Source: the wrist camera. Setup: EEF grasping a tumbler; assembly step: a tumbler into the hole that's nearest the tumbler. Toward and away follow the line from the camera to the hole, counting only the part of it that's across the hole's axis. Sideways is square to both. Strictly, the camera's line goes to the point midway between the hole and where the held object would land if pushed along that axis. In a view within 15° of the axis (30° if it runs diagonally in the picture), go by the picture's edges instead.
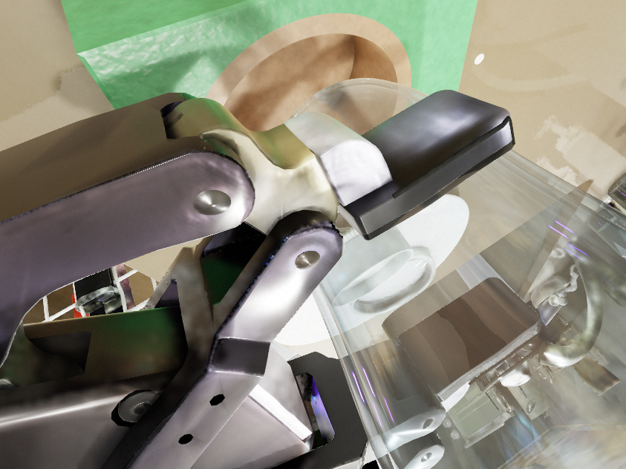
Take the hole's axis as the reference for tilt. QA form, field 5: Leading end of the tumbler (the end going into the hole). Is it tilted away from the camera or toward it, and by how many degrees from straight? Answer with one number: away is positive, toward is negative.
21.3°
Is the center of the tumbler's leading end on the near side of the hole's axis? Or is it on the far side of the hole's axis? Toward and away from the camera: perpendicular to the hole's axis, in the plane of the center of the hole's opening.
Far side
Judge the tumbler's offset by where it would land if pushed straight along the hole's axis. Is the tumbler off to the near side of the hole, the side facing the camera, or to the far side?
far
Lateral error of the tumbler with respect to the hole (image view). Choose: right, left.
Right
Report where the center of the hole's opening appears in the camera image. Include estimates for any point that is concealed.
[314, 127]
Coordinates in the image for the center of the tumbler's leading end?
[355, 161]
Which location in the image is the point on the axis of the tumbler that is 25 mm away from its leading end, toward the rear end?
[384, 194]
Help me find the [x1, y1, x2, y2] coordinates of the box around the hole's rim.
[213, 33, 397, 198]
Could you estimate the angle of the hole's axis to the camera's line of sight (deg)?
48.6
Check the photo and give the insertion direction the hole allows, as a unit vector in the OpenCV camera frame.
[-0.51, -0.69, 0.51]
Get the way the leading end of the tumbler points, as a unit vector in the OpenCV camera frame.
[-0.38, -0.48, 0.79]
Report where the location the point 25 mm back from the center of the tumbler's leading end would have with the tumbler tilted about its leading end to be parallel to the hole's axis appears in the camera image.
[392, 209]
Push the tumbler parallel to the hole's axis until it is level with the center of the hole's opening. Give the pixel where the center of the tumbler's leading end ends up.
[339, 140]
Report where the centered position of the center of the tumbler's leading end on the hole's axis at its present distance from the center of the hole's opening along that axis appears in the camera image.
[330, 149]
